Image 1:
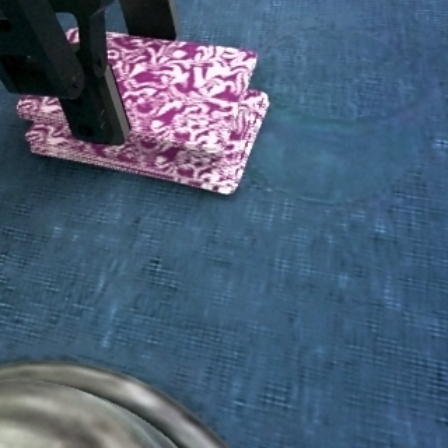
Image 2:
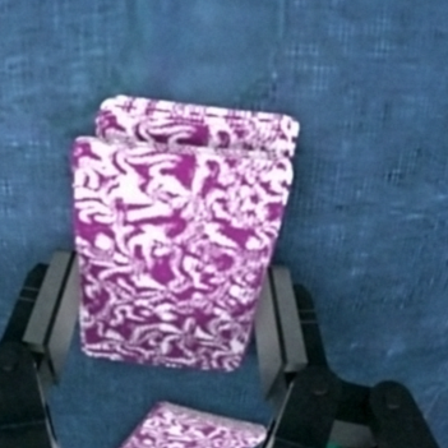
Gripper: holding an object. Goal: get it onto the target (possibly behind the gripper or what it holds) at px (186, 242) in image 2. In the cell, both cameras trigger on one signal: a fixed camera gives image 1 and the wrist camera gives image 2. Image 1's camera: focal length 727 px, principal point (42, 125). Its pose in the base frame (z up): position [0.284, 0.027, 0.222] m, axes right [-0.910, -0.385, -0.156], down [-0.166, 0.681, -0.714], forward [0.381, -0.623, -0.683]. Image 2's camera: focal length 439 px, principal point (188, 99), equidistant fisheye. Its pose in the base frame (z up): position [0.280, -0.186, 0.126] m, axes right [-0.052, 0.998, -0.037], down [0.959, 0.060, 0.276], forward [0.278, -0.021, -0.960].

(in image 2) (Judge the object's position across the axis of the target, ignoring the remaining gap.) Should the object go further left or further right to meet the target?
right

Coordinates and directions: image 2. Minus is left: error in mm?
-4 mm

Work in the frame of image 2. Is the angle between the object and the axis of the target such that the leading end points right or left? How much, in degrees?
left, 1°

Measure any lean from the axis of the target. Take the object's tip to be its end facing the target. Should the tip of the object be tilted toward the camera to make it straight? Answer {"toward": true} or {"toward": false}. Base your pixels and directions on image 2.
{"toward": false}

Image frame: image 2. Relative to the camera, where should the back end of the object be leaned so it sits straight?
Toward the camera

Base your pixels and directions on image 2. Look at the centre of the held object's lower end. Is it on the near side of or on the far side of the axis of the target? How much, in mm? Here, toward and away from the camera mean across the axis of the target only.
far side, 4 mm
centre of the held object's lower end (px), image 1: (137, 88)
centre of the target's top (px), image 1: (144, 116)
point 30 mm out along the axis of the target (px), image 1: (140, 62)
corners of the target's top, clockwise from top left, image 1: (74, 58), (267, 91), (232, 188), (22, 140)
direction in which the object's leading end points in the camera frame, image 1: [0.19, 0.71, 0.68]
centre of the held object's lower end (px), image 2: (170, 270)
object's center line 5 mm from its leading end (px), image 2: (168, 281)
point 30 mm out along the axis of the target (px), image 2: (181, 302)
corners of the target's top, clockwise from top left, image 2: (102, 103), (295, 121), (249, 339), (102, 325)
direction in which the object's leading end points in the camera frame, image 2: [0.03, -0.31, 0.95]
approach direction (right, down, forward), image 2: [0.04, -0.28, 0.96]
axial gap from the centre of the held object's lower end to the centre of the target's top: 11 mm
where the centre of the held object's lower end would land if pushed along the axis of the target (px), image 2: (172, 250)
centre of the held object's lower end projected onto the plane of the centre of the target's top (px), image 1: (138, 107)

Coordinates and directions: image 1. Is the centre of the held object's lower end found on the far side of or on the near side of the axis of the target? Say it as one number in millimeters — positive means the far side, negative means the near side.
5
